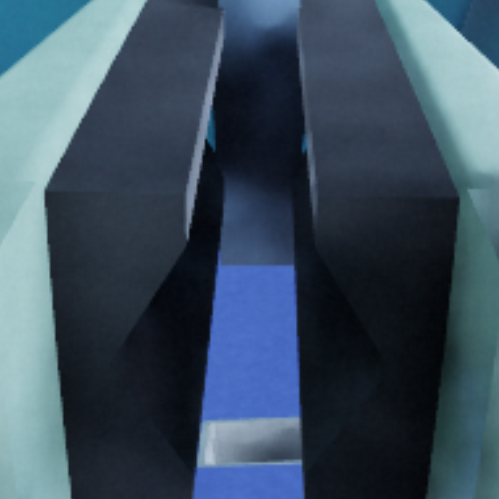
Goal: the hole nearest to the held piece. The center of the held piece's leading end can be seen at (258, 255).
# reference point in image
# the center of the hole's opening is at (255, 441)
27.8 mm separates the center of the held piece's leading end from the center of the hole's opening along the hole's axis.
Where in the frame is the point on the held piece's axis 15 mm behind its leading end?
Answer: (258, 135)
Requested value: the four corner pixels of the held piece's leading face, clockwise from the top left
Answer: (221, 245), (295, 245), (296, 266), (220, 266)
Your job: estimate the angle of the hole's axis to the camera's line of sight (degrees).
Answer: 46°
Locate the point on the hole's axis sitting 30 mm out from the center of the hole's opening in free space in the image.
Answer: (230, 241)
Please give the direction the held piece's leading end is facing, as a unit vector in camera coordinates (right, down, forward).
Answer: [-0.01, 0.88, 0.47]
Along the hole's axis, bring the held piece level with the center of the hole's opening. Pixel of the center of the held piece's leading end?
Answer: (278, 438)
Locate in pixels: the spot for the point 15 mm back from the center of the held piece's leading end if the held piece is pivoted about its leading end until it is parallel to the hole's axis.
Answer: (245, 133)
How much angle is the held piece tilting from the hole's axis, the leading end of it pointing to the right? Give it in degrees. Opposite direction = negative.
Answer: -5
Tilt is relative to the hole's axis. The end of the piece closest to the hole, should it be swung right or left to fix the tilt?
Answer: It should be swung right.
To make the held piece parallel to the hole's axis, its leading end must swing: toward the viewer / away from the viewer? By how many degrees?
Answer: Toward, 3°
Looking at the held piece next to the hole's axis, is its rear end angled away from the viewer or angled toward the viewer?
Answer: Toward
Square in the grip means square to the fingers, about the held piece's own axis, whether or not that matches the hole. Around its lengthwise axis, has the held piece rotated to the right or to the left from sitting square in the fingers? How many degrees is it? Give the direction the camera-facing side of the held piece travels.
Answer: Right, 1°
